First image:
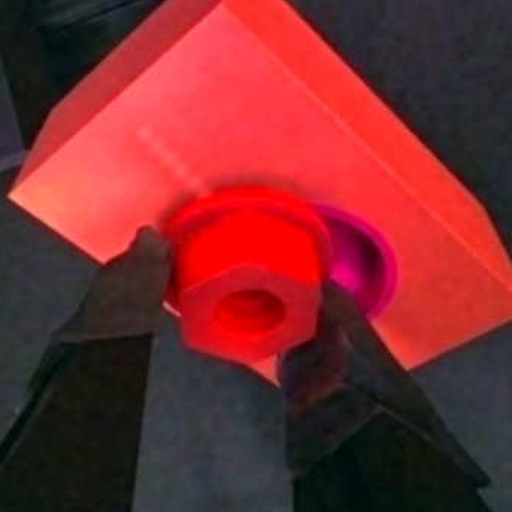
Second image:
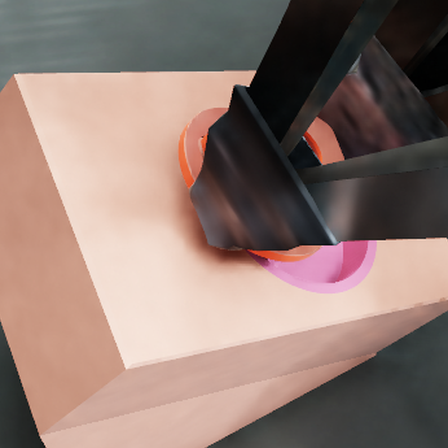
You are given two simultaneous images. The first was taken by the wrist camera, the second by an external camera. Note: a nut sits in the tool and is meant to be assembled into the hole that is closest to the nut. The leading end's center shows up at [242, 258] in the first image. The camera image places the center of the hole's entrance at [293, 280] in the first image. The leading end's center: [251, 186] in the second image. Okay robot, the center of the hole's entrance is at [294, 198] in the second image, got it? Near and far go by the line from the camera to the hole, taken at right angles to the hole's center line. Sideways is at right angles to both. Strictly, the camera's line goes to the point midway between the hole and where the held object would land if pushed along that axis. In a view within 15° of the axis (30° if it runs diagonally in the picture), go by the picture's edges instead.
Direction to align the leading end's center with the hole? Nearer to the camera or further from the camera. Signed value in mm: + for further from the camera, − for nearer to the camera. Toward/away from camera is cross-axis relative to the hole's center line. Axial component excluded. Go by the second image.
14.9

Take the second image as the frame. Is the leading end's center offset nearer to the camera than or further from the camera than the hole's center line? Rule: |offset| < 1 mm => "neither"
nearer

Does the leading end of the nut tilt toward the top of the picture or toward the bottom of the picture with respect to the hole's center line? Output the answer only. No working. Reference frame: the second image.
down

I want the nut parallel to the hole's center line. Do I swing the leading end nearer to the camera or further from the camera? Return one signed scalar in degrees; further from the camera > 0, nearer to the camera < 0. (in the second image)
5
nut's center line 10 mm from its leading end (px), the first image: [247, 299]
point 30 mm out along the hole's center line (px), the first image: [305, 416]
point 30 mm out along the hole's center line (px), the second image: [393, 118]
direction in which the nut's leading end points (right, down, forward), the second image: [-0.50, 0.58, 0.64]
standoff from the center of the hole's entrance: 6.1 mm
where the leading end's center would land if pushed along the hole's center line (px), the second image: [233, 202]
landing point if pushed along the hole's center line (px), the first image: [242, 235]

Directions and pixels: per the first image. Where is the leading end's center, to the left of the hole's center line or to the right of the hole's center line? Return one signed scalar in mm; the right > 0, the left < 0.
-10.1

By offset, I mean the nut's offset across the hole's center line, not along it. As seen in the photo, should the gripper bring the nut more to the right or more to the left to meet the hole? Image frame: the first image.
It should bring it more to the right.
